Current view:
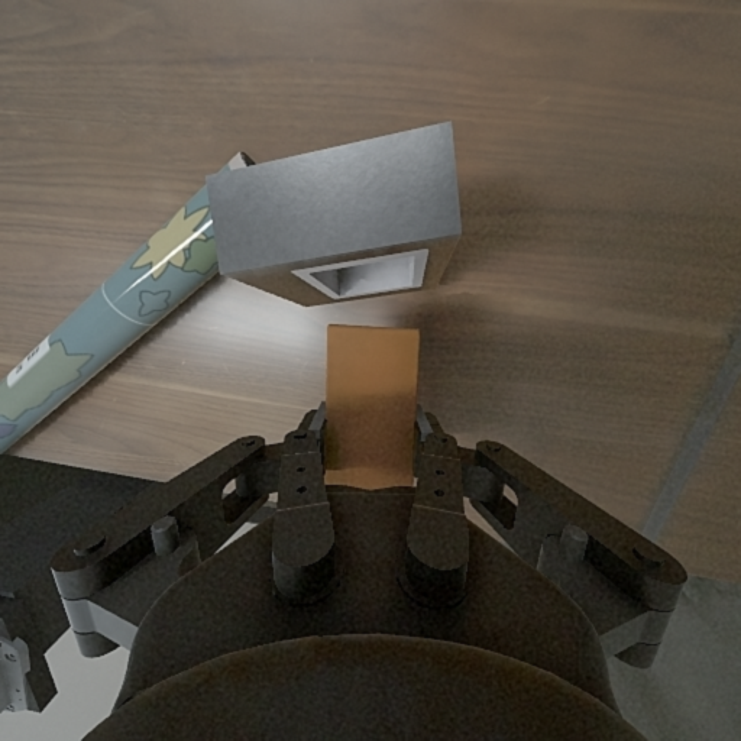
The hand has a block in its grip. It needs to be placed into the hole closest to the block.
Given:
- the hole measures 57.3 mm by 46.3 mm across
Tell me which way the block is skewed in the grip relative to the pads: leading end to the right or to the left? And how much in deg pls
2° right

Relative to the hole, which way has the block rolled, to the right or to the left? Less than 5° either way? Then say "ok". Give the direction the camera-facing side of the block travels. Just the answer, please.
right

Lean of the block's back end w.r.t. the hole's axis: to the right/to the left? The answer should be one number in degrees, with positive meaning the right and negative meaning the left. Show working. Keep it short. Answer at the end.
Leading end at [373, 329]
50 mm back along its center line: [367, 421]
If it were straight, that would be at [383, 421]
The difference has a component of 16.1 px to the left
At about 1.83 px/mm, that's 16.1 / 1.83 = 8.8 mm
Its back end leans asin(8.8 / 50) = 10° that way, so its leading end points to the right
=> -10

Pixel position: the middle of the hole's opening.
[369, 280]

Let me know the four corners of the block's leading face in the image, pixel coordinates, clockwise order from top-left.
[326, 323], [421, 329], [406, 334], [339, 330]

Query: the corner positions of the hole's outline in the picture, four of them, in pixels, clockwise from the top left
[307, 273], [414, 256], [412, 285], [339, 296]

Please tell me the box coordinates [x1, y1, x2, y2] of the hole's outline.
[307, 256, 414, 296]

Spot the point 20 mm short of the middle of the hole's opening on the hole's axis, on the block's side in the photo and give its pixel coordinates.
[373, 318]

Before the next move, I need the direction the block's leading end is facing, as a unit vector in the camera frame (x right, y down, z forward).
[0.06, -0.99, -0.08]

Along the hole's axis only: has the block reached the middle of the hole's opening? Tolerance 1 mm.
no

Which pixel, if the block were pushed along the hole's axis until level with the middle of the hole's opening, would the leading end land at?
[367, 280]
